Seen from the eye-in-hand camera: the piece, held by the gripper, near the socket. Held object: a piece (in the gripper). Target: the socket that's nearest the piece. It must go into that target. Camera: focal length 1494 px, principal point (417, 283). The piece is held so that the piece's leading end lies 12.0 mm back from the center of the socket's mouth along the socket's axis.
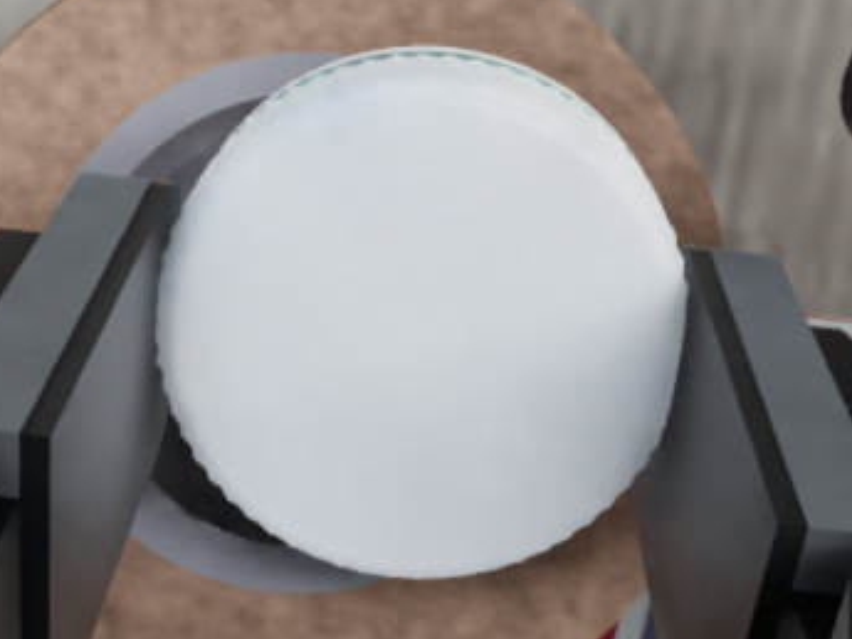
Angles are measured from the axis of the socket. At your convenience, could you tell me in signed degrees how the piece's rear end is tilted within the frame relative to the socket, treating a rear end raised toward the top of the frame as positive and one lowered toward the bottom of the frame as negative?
-29.0°

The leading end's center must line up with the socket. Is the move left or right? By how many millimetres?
Left, 10.3 mm

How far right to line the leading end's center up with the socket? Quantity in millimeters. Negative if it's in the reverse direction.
-10.3

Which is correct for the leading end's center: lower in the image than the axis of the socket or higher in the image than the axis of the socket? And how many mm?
Lower, 0.3 mm

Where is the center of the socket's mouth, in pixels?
(305, 312)

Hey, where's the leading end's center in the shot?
(424, 288)

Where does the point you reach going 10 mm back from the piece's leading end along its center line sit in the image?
(422, 331)

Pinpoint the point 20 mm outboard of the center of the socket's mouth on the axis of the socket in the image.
(283, 263)

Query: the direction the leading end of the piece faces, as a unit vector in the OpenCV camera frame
[0.02, -0.30, 0.95]

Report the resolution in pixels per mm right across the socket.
11.6

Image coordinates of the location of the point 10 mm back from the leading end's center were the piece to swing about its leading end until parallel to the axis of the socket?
(424, 261)

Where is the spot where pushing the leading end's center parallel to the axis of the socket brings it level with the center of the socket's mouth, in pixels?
(424, 315)
